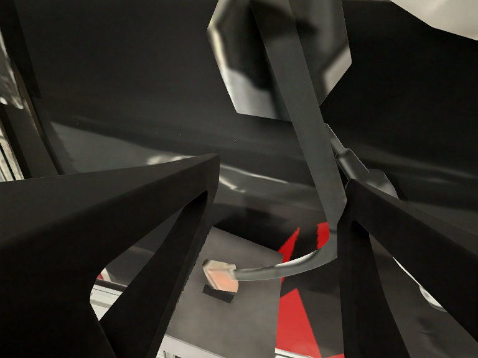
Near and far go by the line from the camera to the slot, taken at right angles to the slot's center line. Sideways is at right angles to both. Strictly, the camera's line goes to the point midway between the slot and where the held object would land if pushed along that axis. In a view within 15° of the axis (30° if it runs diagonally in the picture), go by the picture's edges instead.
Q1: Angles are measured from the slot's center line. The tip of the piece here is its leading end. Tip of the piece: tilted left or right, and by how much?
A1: Right by 13°

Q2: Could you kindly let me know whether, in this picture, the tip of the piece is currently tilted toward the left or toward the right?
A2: The tip is tilted toward the right.

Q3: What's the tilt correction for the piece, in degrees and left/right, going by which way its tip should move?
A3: 13° left
